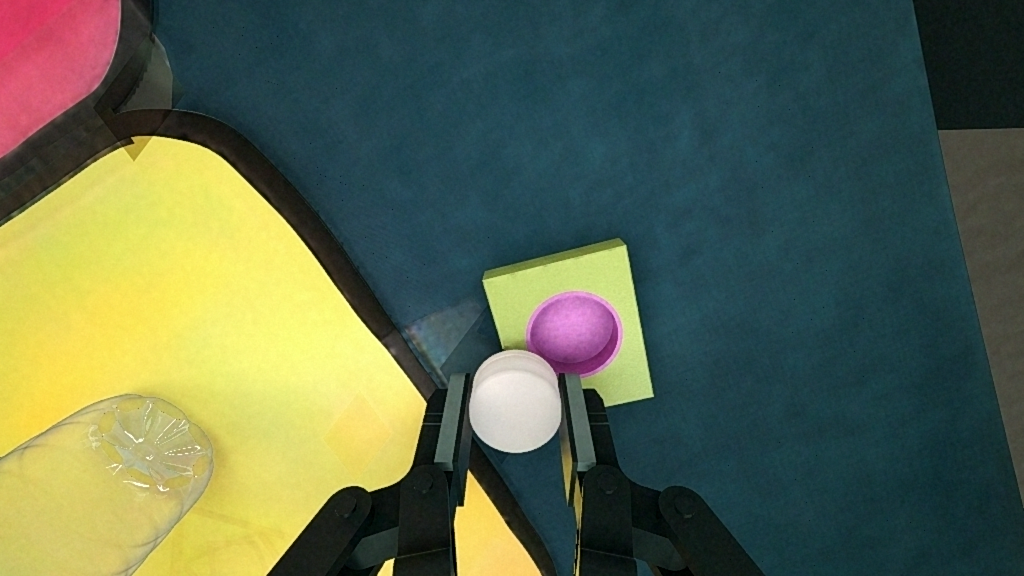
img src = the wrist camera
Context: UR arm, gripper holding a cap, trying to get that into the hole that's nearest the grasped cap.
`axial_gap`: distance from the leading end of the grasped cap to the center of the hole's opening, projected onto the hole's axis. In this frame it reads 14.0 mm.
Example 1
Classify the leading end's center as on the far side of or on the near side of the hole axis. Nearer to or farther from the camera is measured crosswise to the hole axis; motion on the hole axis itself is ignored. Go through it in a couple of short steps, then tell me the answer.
Leading end at [515, 389], hole at [574, 336]
Gap along the axis ≈ 14.0 mm
Pushed straight in, it lands at [515, 370]
Its miss has a component of 27.3 px to the far side
Scale that way ≈ 2.25 px/mm
Offset = 27.3 / 2.25 = 12.1 mm
So: far side
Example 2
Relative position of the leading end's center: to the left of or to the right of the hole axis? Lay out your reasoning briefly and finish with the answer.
Leading end at [515, 389], hole at [574, 336]
Gap along the axis ≈ 14.0 mm
Pushed straight in, it lands at [515, 370]
Its miss has a component of 61.4 px left
Scale that way ≈ 2.51 px/mm
Offset = 61.4 / 2.51 = 24.5 mm
So: left
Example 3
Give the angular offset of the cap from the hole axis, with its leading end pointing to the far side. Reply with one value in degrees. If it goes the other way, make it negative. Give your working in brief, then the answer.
If it were straight, the cap would be seen about 32° from end-on
It's seen about 29° from end-on
Its tail end leans 32 - 29 = 3° to the near side, so its leading end points to the far side
So: 3
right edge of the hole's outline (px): [618, 332]
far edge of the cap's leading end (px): [520, 426]
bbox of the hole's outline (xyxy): [530, 295, 618, 375]
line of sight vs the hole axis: 26°
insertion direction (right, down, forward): [0.02, -0.32, 0.95]
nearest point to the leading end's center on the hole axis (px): [578, 353]
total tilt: 3°
